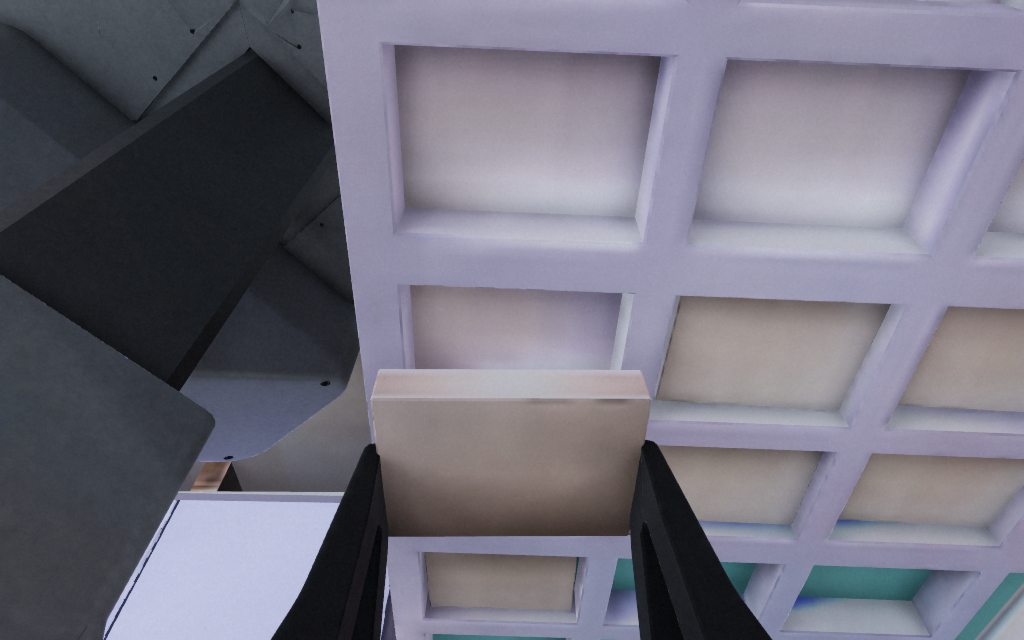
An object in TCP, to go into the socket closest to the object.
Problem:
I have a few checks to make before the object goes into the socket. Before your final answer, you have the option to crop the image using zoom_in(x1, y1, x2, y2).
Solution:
zoom_in(220, 80, 730, 590)
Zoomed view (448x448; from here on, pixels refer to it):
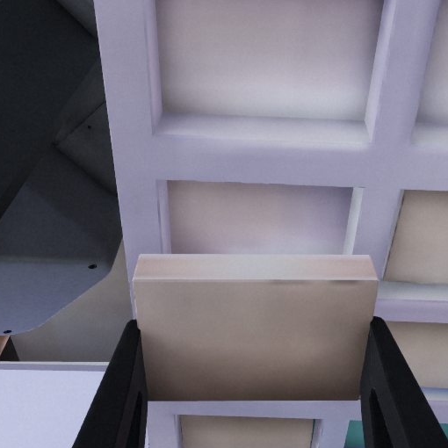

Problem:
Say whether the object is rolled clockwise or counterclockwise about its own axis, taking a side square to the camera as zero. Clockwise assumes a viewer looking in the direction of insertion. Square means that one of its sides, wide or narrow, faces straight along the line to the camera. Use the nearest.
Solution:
clockwise

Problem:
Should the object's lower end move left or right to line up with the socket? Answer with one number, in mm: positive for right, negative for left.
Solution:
0.6

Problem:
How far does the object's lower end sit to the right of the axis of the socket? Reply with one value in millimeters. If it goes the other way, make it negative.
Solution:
-0.6

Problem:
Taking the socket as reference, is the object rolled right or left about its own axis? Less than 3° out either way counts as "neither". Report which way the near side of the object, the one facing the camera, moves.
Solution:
neither

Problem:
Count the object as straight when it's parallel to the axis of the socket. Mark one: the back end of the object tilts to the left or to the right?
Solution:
right

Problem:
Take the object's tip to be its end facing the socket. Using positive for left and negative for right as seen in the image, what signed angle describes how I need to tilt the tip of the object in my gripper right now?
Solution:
-2°

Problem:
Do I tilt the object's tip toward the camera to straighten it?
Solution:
Yes.

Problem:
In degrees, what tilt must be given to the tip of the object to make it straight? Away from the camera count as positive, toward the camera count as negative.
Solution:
-4°

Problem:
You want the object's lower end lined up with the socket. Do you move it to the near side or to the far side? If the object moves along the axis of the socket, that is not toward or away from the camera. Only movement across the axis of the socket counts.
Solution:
far side
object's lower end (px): (253, 316)
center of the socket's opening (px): (258, 243)
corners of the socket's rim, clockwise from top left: (156, 179), (365, 188), (345, 298), (165, 291)
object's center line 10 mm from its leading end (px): (254, 345)
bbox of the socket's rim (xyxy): [156, 179, 365, 298]
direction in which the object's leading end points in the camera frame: [-0.02, -0.51, 0.86]
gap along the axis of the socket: 31.5 mm
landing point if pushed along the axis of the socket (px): (256, 236)
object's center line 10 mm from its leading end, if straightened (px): (253, 348)
